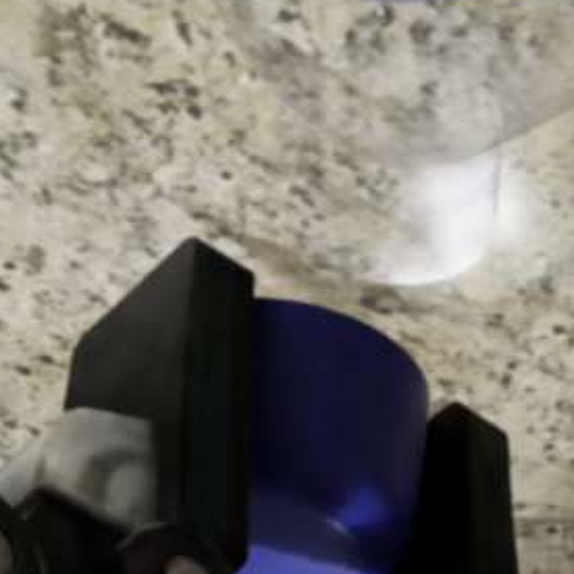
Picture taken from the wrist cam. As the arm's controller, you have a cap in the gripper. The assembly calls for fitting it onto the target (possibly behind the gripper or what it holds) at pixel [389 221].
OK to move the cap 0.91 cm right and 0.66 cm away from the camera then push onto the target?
Yes. It's already straight, so go ahead.
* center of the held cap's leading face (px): [284, 382]
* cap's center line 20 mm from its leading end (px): [254, 547]
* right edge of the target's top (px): [495, 236]
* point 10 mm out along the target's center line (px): [381, 286]
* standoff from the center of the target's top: 2.96 cm
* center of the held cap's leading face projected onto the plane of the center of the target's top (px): [319, 174]
